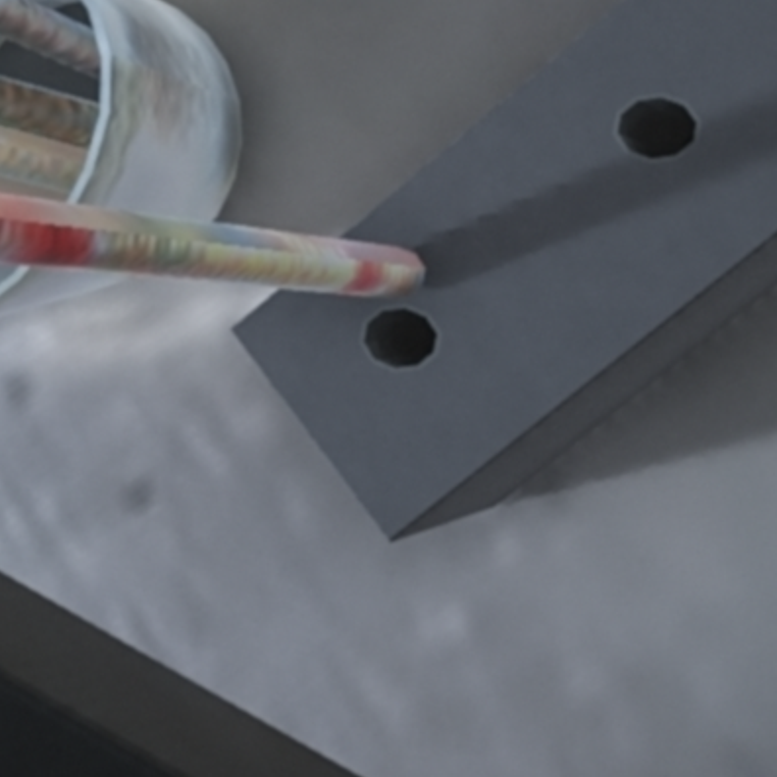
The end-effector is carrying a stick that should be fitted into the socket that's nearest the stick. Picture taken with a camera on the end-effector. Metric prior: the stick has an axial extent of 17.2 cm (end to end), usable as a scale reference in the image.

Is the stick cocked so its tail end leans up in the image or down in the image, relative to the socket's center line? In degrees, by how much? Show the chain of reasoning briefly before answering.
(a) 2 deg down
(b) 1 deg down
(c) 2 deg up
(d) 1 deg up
Leading end at [396, 272]
50 mm back along its center line: [138, 244]
If it were straight, that would be at [215, 264]
The difference has a component of 21.0 px up in the image
At about 14.28 px/mm, that's 21.0 / 14.28 = 1.5 mm
Its tail end leans asin(1.5 / 50) = 2° that way, so its leading end points down in the image
=> c

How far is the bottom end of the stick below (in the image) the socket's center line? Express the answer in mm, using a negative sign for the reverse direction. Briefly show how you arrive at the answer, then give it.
Leading end at [396, 272], socket at [400, 337]
Gap along the axis ≈ 2.8 mm
Pushed straight in, it lands at [404, 273]
Its miss has a component of 64.8 px up in the image
Scale that way ≈ 11.32 px/mm
Offset = 64.8 / 11.32 = 5.7 mm
=> -5.7
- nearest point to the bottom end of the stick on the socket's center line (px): [392, 338]
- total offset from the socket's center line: 5.8 mm
